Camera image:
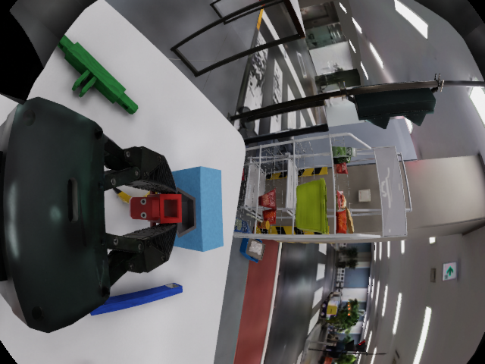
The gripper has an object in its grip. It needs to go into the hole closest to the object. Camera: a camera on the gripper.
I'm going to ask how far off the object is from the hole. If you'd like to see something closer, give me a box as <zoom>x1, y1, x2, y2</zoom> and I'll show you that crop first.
<zoom>100, 140, 230, 270</zoom>
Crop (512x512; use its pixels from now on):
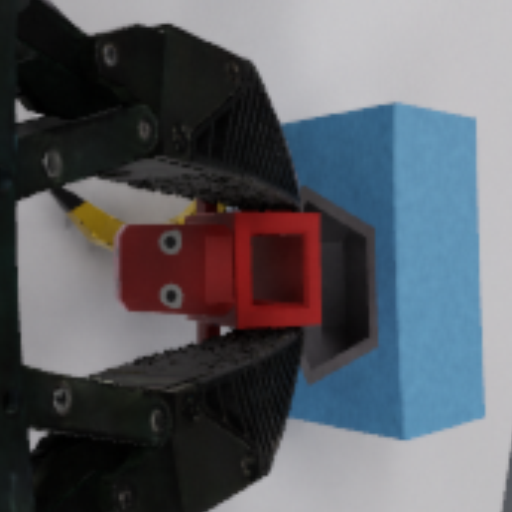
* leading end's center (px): (289, 268)
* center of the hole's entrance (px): (327, 286)
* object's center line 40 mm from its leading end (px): (149, 268)
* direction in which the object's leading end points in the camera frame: [0.66, 0.06, 0.75]
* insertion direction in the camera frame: [0.52, 0.08, 0.85]
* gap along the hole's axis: 24 mm
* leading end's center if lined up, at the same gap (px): (265, 289)
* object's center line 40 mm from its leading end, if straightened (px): (161, 270)
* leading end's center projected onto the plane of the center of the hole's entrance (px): (351, 266)
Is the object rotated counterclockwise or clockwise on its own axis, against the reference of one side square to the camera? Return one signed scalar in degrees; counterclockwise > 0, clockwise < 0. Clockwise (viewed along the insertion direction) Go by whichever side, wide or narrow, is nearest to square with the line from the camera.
-1
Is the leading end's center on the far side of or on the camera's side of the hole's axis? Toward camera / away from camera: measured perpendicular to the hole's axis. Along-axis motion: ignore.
camera's side
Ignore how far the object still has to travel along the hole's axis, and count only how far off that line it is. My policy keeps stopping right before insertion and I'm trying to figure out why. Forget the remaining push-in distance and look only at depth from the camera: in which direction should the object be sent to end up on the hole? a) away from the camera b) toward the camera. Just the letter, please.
a
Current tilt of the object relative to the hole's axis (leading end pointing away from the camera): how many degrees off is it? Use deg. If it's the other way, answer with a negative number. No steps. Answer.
-10
